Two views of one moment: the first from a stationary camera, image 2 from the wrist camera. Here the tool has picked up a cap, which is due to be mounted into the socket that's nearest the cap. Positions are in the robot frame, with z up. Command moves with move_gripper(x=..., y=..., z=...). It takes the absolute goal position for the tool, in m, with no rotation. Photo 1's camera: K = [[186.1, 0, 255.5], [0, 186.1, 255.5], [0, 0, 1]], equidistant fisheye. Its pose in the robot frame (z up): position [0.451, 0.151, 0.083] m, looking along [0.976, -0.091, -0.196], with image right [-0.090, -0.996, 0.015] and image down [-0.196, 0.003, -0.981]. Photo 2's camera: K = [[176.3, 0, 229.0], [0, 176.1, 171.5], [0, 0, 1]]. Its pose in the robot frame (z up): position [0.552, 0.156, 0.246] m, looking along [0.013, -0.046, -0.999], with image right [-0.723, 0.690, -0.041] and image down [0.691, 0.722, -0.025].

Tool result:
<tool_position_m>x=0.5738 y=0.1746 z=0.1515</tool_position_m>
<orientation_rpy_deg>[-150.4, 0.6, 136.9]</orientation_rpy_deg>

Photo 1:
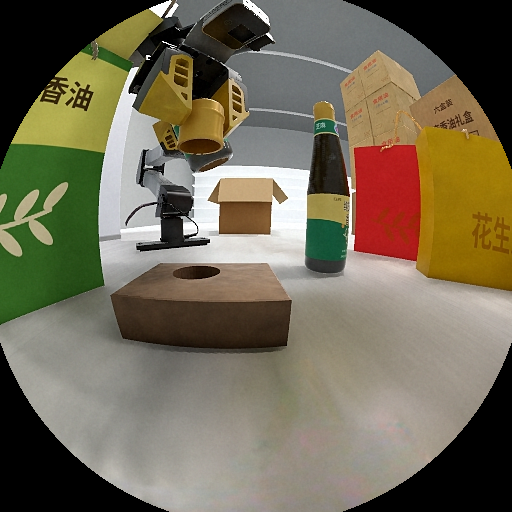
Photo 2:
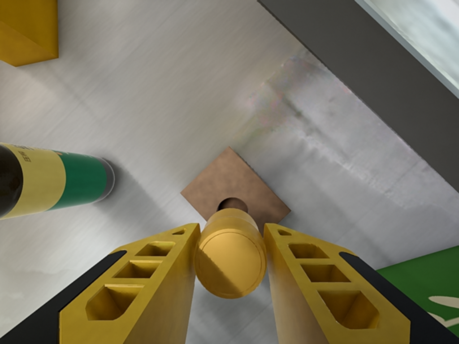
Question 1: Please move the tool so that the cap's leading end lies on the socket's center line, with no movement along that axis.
move_gripper(x=0.5789, y=0.1782, z=0.1515)

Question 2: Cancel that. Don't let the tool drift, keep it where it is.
move_gripper(x=0.5738, y=0.1746, z=0.1515)

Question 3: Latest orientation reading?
[-150.4, 0.6, 136.9]
